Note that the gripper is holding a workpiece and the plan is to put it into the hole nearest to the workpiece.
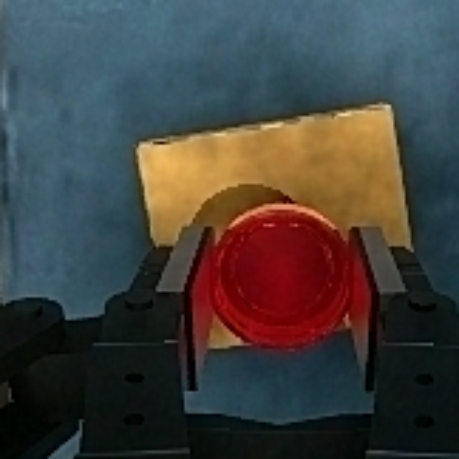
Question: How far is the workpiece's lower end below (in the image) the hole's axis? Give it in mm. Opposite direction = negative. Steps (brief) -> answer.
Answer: Leading end at (281, 267), hole at (250, 246)
Gap along the axis ≈ 30.2 mm
Pushed straight in, it lands at (281, 239)
Its miss has a component of 7.8 px toward the top of the picture
Scale that way ≈ 3.43 px/mm
Offset = 7.8 / 3.43 = 2.3 mm
=> -2.3
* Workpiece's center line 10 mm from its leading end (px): (281, 280)
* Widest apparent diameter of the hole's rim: 127 px
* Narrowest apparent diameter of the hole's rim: 121 px
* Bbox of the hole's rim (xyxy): [187, 184, 314, 306]
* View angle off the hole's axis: 14°
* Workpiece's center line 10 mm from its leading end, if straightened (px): (281, 279)
